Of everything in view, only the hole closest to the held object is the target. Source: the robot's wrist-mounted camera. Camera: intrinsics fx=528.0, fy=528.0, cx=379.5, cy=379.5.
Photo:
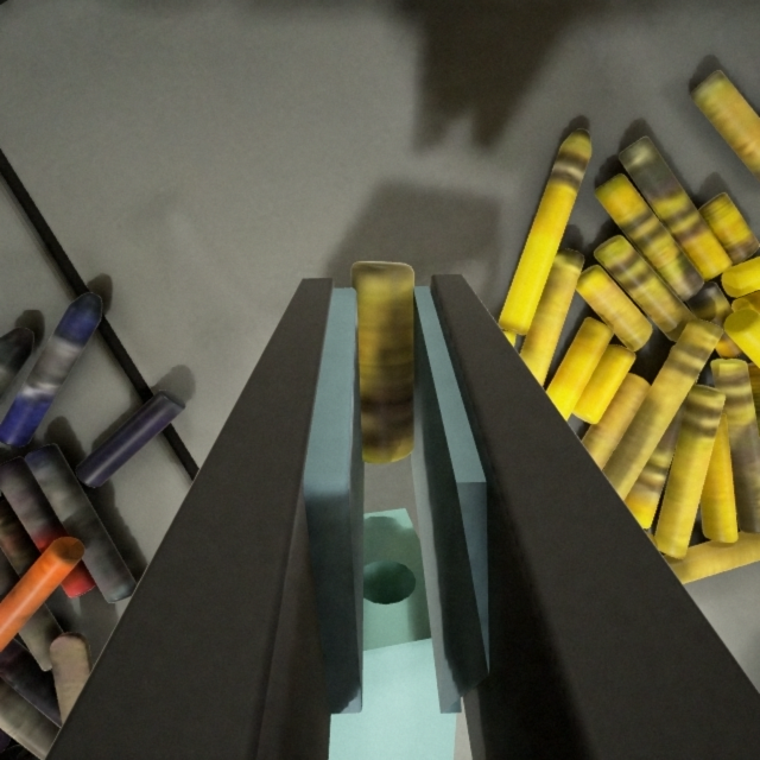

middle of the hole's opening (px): [385, 581]
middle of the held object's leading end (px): [386, 458]
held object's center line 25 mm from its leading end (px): [383, 280]
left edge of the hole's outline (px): [354, 581]
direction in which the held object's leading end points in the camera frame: [0.02, 0.96, 0.27]
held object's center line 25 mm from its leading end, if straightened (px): [385, 283]
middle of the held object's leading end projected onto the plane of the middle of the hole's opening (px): [386, 582]

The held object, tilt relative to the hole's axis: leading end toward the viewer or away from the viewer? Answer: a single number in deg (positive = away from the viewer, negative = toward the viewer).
-6.0

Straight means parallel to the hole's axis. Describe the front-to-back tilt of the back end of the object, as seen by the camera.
Leaning away from the camera

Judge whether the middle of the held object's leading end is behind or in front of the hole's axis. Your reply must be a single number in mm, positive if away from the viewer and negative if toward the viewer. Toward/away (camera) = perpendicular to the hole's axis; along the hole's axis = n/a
-0.2
